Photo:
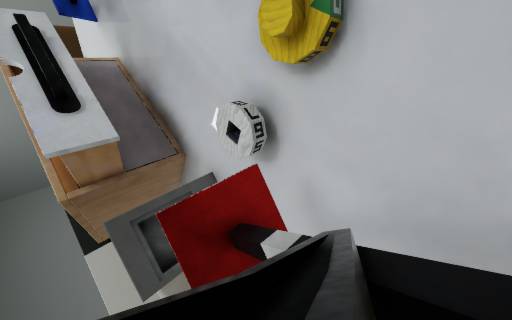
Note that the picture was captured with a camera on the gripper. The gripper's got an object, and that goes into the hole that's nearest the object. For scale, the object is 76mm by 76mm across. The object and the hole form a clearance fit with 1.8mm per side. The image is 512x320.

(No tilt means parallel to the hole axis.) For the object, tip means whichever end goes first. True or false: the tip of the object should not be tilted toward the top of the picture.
True

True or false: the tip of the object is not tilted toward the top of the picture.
False

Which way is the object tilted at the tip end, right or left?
Right

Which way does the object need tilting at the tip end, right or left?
Left

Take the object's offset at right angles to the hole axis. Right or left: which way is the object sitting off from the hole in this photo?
left

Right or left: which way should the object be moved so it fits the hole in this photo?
right

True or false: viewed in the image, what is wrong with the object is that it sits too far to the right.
False
